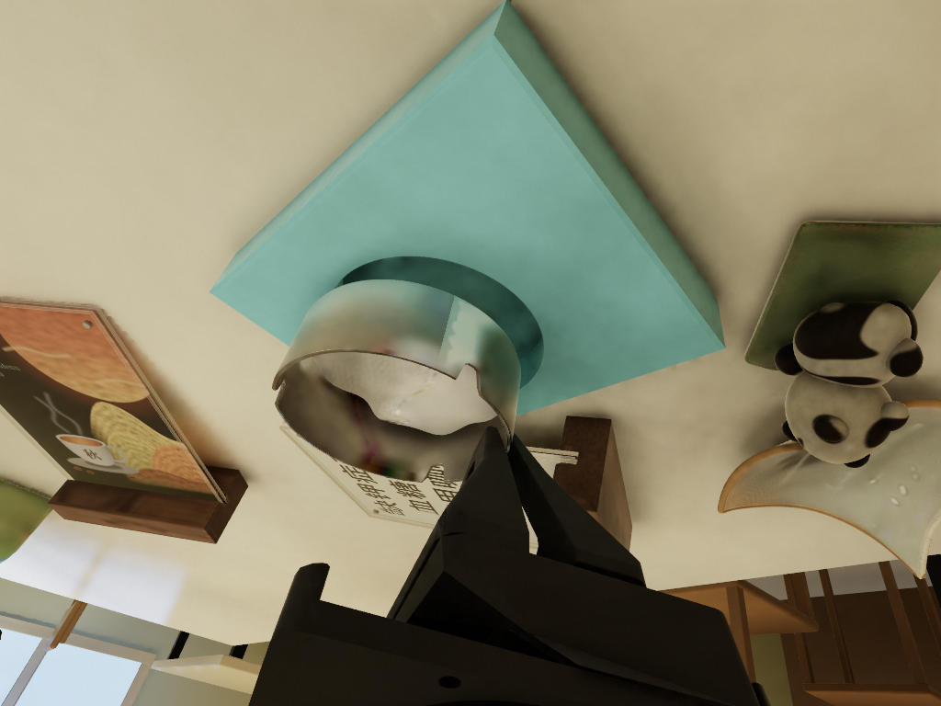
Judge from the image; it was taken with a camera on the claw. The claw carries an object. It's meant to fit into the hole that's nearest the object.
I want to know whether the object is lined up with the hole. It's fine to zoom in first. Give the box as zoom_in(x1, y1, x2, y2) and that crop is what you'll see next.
zoom_in(210, 90, 620, 500)
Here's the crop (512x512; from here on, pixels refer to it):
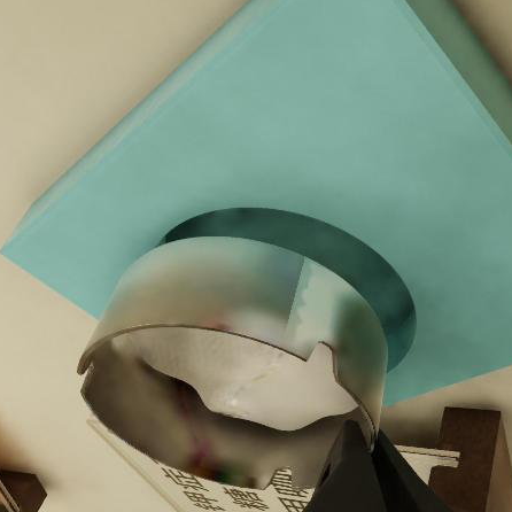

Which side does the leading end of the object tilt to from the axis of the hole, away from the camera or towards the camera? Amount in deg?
0°
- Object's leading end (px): (252, 334)
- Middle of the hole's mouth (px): (279, 313)
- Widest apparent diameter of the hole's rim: 276 px
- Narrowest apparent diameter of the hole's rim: 174 px
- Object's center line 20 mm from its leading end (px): (235, 390)
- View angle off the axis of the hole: 51°
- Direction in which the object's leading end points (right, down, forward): [0.17, -0.77, 0.62]
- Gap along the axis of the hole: 10.8 mm
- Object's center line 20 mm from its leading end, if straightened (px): (235, 390)
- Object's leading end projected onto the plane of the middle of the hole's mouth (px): (260, 308)
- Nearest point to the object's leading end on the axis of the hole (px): (272, 340)
